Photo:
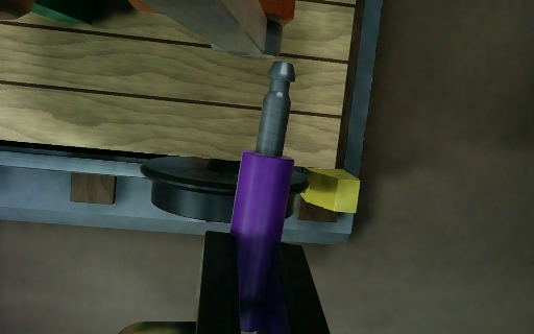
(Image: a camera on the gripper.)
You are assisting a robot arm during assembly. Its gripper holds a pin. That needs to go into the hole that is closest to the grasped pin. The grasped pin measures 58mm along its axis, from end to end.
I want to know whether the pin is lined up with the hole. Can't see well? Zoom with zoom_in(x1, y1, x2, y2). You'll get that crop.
zoom_in(180, 30, 390, 240)
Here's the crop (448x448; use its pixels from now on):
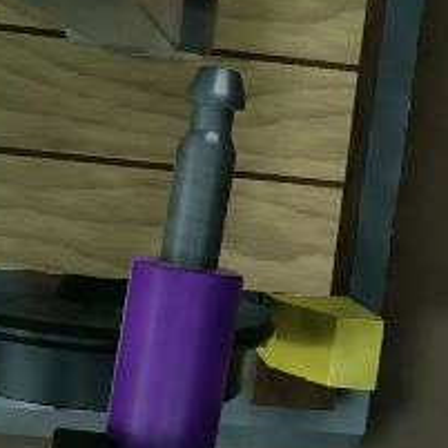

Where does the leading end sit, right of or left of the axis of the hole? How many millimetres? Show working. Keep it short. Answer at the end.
Leading end at (220, 69), hole at (138, 49)
Gap along the axis ≈ 1.2 mm
Pushed straight in, it lands at (221, 57)
Its miss has a component of 83.5 px right
Scale that way ≈ 10.02 px/mm
Offset = 83.5 / 10.02 = 8.3 mm
=> 8.3 mm right

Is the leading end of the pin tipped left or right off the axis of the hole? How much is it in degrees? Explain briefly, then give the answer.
Leading end at (220, 69)
30 mm back along its center line: (171, 364)
If it were straight, that would be at (188, 363)
The difference has a component of 17.2 px left
At about 9.73 px/mm, that's 17.2 / 9.73 = 1.8 mm
Its back end leans asin(1.8 / 30) = 3° that way, so its leading end points right
=> 3° right
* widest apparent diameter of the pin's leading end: 53 px
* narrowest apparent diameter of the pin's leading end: 5 px
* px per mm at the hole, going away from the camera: 0.7
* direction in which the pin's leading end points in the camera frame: [0.16, -0.98, -0.11]
